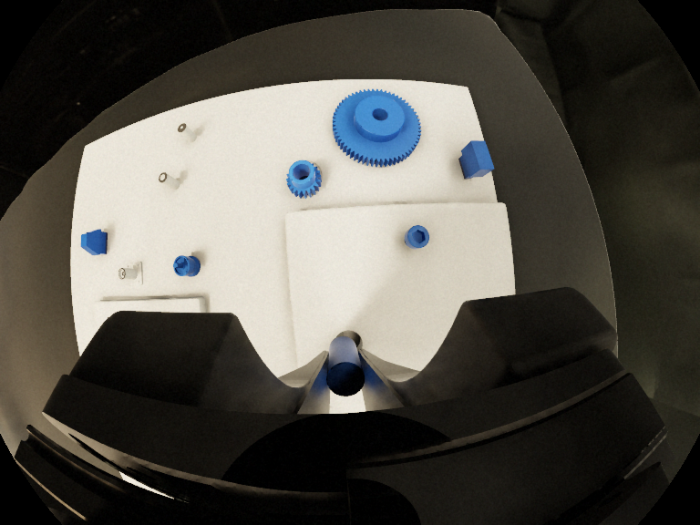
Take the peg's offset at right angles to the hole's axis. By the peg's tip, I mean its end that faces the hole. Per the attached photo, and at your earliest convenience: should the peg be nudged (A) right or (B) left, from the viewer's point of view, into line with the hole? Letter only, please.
A
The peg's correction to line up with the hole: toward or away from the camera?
Toward
